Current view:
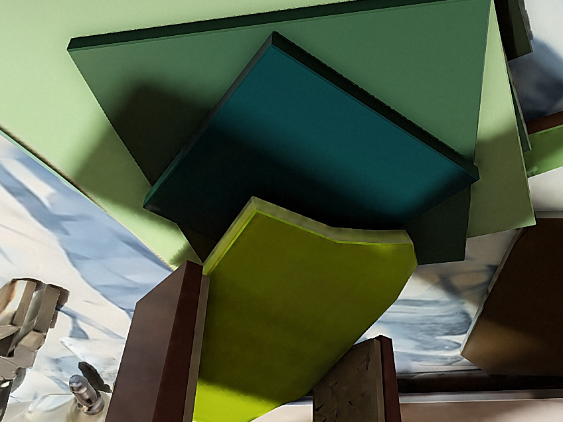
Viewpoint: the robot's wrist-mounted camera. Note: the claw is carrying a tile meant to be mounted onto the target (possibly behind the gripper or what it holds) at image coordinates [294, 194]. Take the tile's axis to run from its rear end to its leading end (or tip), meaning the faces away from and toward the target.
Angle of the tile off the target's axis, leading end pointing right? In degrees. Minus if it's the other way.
-13

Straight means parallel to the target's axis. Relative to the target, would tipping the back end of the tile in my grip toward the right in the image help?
No

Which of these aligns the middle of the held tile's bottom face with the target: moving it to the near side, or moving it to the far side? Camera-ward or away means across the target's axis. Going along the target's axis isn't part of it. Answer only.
Near side

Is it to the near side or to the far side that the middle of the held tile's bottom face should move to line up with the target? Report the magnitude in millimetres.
Near side, 25.7 mm

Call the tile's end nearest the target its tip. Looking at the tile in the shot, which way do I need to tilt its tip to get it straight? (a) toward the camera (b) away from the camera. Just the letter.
a

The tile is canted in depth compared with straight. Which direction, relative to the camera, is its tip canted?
Away from the camera
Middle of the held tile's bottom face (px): (267, 316)
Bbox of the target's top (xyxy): [127, 44, 483, 284]
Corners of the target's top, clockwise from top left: (272, 44), (483, 180), (308, 284), (127, 206)
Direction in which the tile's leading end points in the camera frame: [-0.17, -0.60, 0.78]
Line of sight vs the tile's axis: 46 degrees
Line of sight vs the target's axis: 51 degrees
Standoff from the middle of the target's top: 16.0 mm
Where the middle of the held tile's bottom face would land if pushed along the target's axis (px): (272, 258)
